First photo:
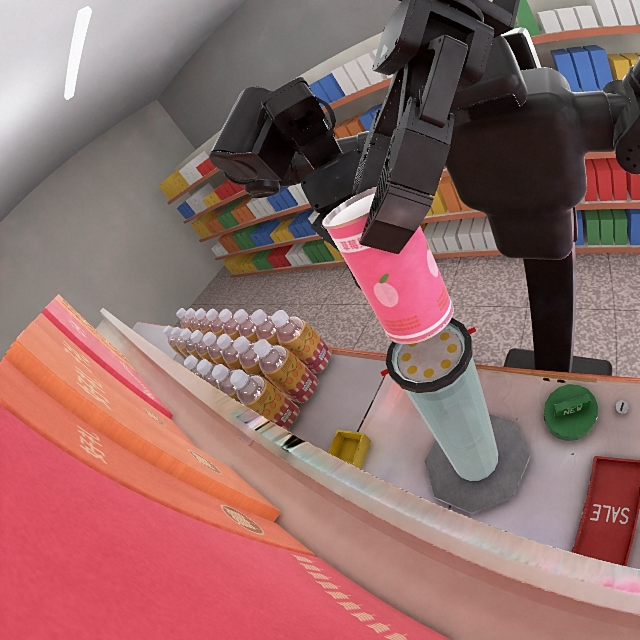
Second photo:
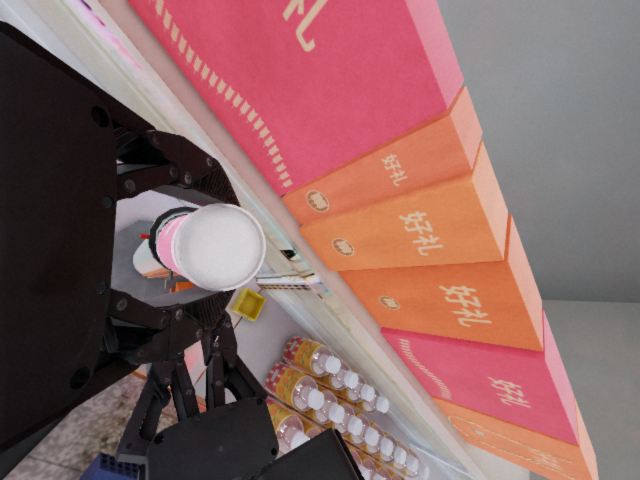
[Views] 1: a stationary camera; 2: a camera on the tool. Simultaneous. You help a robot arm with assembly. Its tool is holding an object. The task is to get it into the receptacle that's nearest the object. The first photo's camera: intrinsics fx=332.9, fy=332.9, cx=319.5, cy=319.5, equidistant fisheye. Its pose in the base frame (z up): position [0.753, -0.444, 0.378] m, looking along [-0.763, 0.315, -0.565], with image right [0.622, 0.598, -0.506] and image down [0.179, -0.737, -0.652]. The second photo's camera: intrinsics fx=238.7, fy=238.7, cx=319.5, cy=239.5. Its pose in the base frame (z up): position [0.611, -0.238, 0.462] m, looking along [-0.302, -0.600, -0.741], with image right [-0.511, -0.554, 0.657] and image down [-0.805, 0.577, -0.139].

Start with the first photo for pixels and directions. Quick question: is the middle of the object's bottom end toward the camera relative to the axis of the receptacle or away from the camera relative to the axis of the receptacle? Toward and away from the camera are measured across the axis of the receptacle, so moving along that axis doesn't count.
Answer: away
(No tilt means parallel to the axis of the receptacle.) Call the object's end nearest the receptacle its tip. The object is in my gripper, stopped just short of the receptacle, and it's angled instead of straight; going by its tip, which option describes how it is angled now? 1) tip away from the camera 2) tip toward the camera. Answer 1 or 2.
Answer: 2
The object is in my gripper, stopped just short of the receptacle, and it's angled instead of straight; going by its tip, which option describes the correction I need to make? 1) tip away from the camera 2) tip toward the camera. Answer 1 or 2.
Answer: 1
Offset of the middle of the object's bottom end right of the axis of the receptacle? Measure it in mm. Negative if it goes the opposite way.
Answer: 5.1
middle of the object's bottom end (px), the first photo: (418, 317)
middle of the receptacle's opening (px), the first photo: (427, 349)
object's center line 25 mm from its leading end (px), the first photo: (407, 293)
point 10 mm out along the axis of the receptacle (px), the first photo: (423, 342)
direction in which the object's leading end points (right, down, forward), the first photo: [0.50, 0.74, 0.46]
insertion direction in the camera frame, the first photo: [0.51, 0.65, 0.57]
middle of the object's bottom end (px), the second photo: (191, 245)
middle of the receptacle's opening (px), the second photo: (190, 239)
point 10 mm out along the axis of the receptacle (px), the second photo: (192, 238)
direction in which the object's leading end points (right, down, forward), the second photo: [-0.64, 0.00, 0.77]
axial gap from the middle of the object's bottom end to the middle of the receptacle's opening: 28.9 mm
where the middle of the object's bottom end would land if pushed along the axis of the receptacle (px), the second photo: (184, 248)
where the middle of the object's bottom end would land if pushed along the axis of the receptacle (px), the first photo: (428, 339)
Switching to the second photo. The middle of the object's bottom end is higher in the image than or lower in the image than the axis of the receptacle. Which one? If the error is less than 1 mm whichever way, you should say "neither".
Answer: lower
